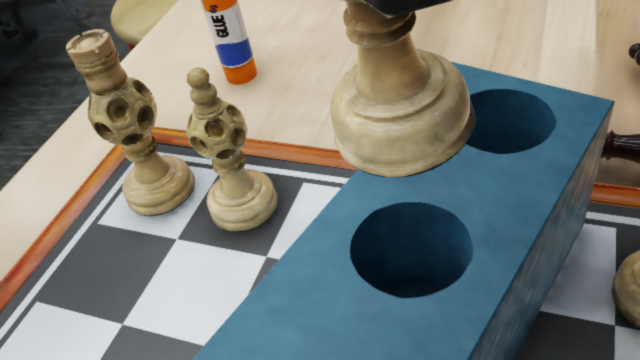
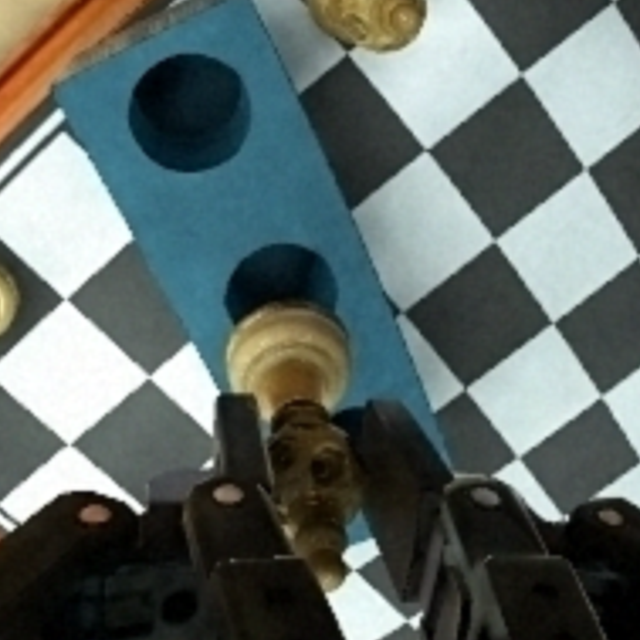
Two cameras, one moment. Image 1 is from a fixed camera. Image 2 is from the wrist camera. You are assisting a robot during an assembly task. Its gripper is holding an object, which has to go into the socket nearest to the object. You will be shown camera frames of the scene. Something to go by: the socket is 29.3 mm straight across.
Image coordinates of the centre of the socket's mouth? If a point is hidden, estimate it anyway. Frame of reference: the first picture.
[410, 246]
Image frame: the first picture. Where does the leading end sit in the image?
[403, 126]
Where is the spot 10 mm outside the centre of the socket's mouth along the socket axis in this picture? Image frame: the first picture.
[408, 219]
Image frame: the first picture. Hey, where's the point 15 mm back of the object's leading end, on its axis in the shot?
[391, 70]
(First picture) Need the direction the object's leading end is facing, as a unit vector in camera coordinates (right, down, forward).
[0.26, 0.64, 0.73]
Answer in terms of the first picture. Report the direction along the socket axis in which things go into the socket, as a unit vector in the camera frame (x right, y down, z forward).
[0.15, 0.70, 0.70]
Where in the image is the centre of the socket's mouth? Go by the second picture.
[282, 296]
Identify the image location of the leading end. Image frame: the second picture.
[288, 352]
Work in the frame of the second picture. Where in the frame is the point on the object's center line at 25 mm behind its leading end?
[301, 422]
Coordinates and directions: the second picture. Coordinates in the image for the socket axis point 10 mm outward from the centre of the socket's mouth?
[286, 312]
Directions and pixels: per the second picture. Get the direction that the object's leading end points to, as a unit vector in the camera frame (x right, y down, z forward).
[0.00, -0.63, 0.78]
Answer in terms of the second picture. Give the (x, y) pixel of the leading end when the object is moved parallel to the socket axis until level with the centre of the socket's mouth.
[273, 290]
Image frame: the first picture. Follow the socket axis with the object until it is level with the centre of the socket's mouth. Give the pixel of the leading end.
[411, 236]
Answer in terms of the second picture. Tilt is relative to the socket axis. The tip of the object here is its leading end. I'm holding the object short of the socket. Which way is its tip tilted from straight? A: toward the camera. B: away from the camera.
A
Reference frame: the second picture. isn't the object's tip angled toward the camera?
yes
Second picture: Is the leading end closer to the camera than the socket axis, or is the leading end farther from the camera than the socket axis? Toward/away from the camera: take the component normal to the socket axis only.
closer
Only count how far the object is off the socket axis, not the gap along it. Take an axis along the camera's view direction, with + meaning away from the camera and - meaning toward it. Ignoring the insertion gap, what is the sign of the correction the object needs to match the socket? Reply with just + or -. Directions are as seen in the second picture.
+
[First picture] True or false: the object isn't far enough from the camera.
False
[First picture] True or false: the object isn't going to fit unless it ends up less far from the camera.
True
